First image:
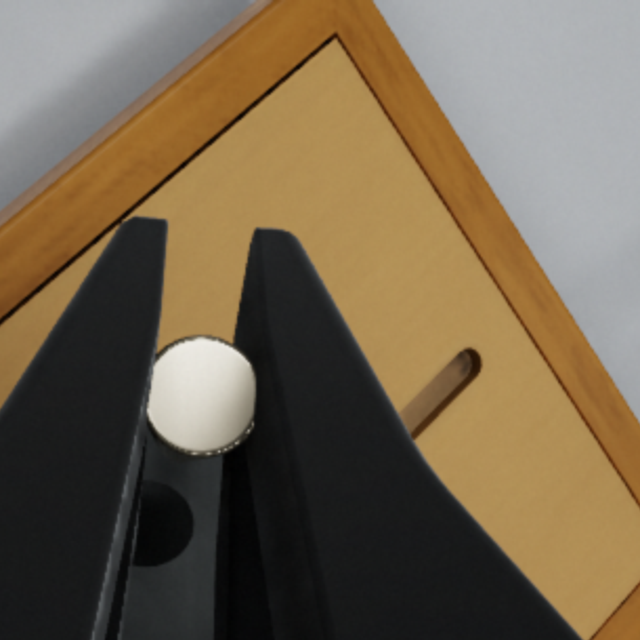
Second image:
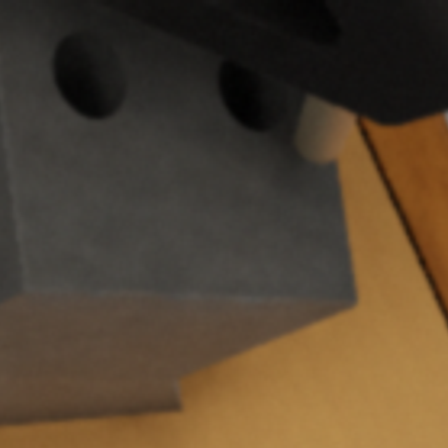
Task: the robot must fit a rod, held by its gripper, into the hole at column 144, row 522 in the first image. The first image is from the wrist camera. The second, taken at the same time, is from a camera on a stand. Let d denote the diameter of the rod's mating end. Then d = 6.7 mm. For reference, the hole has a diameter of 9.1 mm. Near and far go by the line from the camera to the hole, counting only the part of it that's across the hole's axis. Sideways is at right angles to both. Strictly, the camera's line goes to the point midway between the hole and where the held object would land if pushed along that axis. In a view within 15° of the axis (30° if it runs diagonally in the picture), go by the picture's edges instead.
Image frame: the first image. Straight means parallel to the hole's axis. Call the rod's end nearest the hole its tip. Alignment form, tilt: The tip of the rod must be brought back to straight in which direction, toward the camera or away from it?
The tip must be brought back 29° toward the camera.
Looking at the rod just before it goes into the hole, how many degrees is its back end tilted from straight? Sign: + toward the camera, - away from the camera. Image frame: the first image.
+29°
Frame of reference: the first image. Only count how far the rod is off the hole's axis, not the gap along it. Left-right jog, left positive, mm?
3 mm
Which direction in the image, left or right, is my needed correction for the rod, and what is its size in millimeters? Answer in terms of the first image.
Left, 3 mm
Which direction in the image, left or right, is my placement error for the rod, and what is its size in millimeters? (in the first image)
Right, 3 mm
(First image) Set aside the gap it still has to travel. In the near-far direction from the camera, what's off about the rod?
It's too far from the camera.
